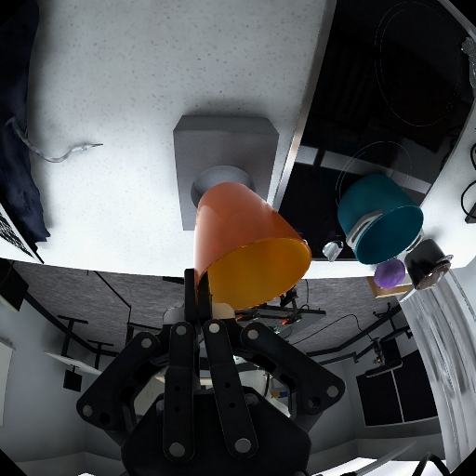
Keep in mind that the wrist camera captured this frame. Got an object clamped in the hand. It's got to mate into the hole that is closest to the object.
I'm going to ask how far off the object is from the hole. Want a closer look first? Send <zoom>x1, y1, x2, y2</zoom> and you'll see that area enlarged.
<zoom>110, 120, 310, 320</zoom>
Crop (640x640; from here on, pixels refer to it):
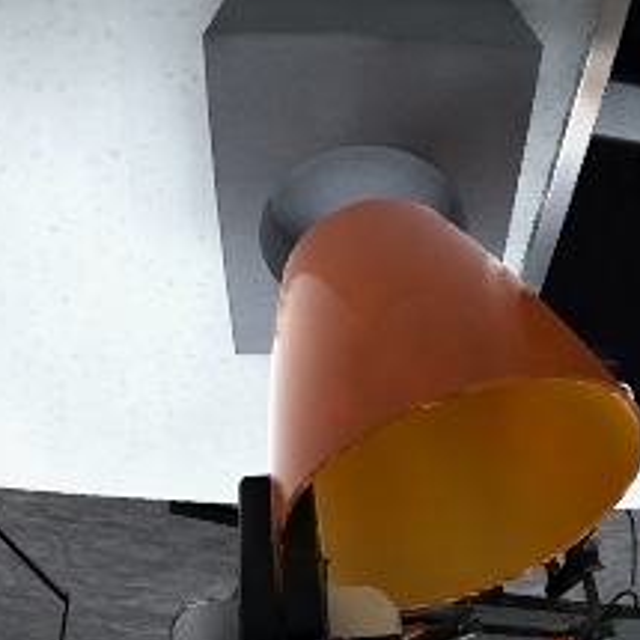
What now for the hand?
Tilt the object's tail end 13 deg to the left, pivoting on its leading end. Shift the object 2.1 mm to the left and 8.4 mm further from the camera. Then slide it straight in.
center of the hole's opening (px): (364, 238)
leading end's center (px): (372, 275)
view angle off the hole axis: 35 deg
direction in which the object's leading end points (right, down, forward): [-0.29, -0.70, 0.65]
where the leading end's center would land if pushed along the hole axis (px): (369, 215)
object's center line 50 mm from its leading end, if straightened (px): (380, 415)
